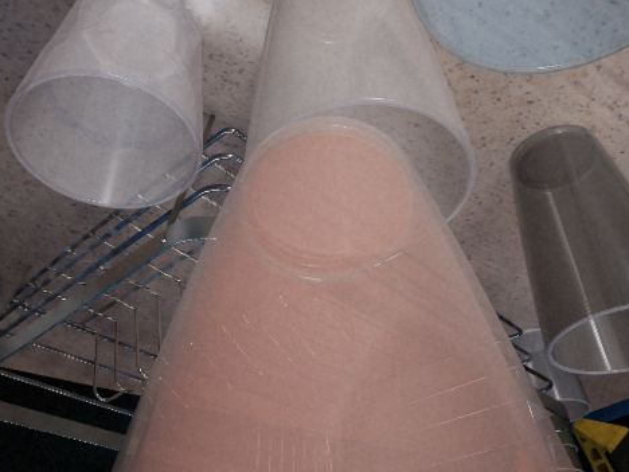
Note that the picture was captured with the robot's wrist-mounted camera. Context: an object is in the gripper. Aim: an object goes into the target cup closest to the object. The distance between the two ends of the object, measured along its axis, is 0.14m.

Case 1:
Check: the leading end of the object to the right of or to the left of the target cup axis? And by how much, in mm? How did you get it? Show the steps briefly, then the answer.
Leading end at (326, 195), target cup at (358, 191)
Gap along the axis ≈ 12.0 mm
Pushed straight in, it lands at (324, 169)
Its miss has a component of 32.1 px to the left
Scale that way ≈ 2.86 px/mm
Offset = 32.1 / 2.86 = 11.2 mm
=> left, 11.2 mm
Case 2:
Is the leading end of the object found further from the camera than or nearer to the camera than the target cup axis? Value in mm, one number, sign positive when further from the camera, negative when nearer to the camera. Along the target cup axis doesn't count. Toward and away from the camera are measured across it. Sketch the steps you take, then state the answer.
Leading end at (326, 195), target cup at (358, 191)
Gap along the axis ≈ 12.0 mm
Pushed straight in, it lands at (324, 169)
Its miss has a component of 24.6 px nearer to the camera
Scale that way ≈ 1.92 px/mm
Offset = 24.6 / 1.92 = 12.8 mm
=> -12.8
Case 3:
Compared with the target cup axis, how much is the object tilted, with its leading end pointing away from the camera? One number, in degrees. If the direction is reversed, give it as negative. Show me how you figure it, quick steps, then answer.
If it were straight, the object would be seen about 49° from end-on
It's seen about 32° from end-on
Its tail end leans 49 - 32 = 17° nearer to the camera, so its leading end points further from the camera
=> 17
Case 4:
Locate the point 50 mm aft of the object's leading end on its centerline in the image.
(330, 298)
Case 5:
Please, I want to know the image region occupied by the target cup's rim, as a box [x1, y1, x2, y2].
[248, 105, 469, 253]
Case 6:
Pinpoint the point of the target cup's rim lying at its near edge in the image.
(354, 106)
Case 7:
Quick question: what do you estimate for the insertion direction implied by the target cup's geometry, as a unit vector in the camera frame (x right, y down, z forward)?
[-0.03, -0.78, 0.63]
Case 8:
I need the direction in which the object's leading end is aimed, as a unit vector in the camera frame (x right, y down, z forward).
[0.00, -0.55, 0.83]
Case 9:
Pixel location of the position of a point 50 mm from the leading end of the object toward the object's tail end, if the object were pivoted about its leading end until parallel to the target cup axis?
(334, 333)
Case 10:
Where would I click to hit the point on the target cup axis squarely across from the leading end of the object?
(361, 217)
